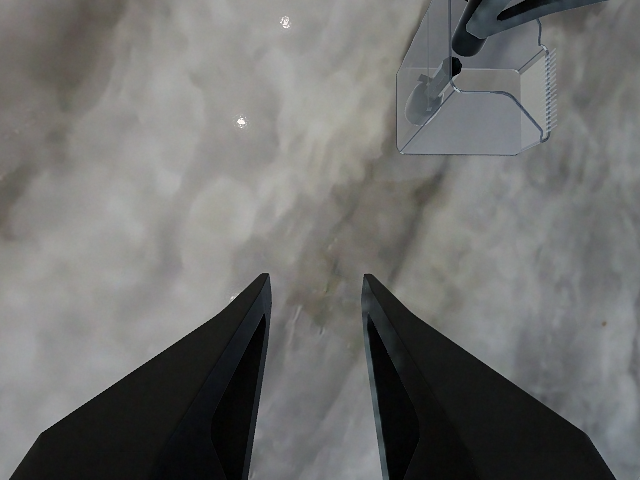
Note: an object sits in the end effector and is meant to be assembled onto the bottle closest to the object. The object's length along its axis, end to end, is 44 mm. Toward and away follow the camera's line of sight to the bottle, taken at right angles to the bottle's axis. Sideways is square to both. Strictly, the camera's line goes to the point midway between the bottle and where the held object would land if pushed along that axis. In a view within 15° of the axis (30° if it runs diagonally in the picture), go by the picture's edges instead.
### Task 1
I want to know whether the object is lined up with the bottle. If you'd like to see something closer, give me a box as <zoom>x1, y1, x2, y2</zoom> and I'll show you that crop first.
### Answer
<zoom>410, 0, 510, 100</zoom>
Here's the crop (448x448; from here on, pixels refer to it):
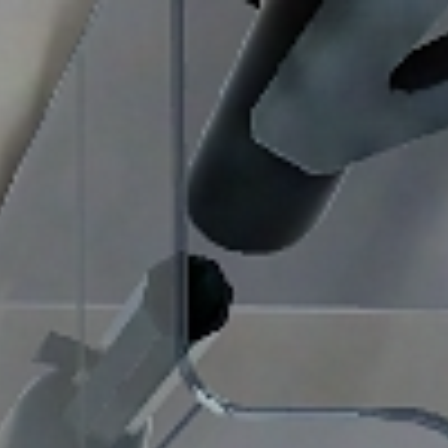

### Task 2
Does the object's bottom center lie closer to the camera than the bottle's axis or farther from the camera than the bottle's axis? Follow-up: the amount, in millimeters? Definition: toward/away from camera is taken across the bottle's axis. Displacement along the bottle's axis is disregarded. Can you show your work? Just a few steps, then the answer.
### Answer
Bottom at [254, 193], bottle at [187, 297]
Gap along the axis ≈ 32.2 mm
Pushed straight on, it lands at [161, 319]
Its miss has a component of 34.3 px closer to the camera
Scale that way ≈ 5.77 px/mm
Offset = 34.3 / 5.77 = 5.9 mm
Answer: closer, 5.9 mm

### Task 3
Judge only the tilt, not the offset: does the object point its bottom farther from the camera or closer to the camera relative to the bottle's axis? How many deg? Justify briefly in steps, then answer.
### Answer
If it were straight, the object would be seen about 40° from end-on
It's seen about 45° from end-on
Its back end leans 45 - 40 = 5° farther from the camera, so its bottom points closer to the camera
Answer: closer, 5°

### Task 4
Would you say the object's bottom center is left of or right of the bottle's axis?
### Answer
left

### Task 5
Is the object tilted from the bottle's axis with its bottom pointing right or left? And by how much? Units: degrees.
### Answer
right, 10°

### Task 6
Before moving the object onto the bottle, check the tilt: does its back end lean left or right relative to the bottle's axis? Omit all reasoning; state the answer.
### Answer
left
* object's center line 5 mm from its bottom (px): [268, 165]
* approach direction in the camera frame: [-0.02, 0.03, 1.00]
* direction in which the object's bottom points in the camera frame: [0.08, 0.18, 0.98]
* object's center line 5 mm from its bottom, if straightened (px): [271, 170]
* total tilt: 10°
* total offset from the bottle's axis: 6.1 mm
